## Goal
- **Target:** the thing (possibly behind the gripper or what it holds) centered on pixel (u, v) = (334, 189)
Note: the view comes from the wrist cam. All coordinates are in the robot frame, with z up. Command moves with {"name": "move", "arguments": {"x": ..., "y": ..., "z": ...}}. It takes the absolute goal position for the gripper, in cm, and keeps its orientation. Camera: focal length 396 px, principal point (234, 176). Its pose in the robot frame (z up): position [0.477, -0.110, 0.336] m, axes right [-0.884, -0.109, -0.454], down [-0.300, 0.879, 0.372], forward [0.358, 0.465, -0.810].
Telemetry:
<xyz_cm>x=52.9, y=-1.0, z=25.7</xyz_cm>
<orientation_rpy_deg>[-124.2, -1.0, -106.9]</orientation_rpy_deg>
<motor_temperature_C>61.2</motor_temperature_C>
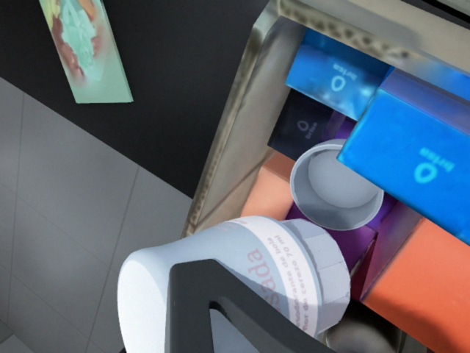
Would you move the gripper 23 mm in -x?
{"name": "move", "arguments": {"x": 50.6, "y": -1.0, "z": 25.7}}
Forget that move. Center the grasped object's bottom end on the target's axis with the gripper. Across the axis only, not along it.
{"name": "move", "arguments": {"x": 53.6, "y": -1.4, "z": 25.7}}
